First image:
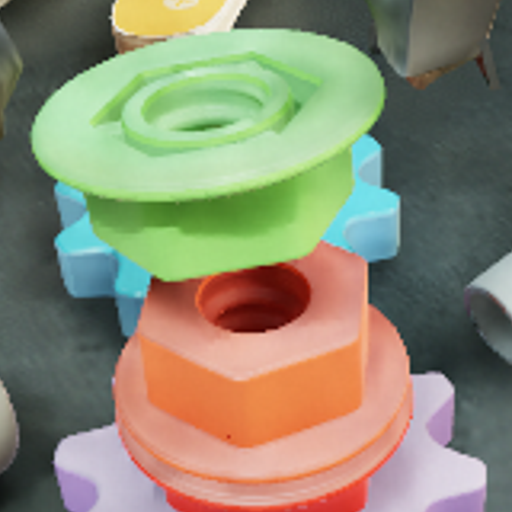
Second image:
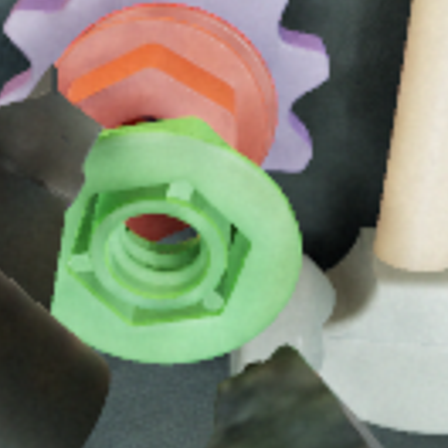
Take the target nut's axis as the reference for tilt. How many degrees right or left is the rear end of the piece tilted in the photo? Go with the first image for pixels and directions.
3° left.

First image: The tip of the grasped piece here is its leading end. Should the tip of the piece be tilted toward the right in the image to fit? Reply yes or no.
no

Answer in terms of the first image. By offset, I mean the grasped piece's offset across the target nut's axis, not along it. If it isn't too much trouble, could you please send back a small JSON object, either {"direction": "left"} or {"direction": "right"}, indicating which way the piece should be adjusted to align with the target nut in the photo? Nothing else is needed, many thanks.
{"direction": "right"}

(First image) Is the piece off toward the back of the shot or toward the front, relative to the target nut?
Toward the front

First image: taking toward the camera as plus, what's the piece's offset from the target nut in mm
+1.9 mm

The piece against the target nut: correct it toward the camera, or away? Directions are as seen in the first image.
away

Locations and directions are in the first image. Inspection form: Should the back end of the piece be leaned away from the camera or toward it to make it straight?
The back end should be leaned 7° toward the camera.

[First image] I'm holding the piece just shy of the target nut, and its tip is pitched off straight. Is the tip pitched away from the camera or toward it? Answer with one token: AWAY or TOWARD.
TOWARD
